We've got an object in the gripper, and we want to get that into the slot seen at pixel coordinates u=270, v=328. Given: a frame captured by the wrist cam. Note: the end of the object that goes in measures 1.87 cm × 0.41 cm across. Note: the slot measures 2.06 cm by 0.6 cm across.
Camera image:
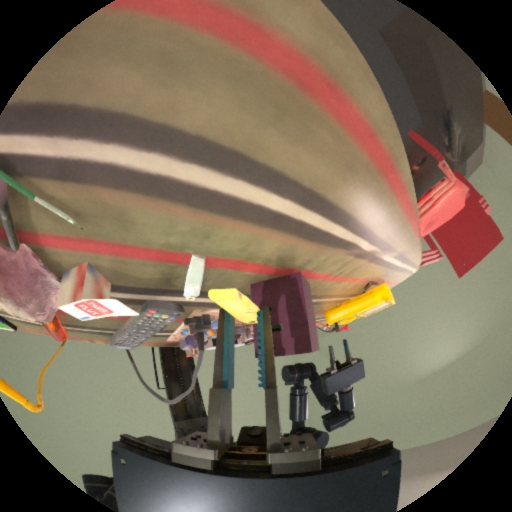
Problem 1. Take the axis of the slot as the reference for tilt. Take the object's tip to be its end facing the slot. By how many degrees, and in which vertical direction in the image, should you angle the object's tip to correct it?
5° up
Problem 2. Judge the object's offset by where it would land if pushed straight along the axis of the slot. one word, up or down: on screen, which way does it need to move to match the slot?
down
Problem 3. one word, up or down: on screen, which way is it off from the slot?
up
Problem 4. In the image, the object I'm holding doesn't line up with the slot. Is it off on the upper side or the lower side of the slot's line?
upper
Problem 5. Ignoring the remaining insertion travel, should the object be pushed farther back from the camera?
No.
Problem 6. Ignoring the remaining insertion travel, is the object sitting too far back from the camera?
Yes.
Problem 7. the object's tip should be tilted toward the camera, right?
yes
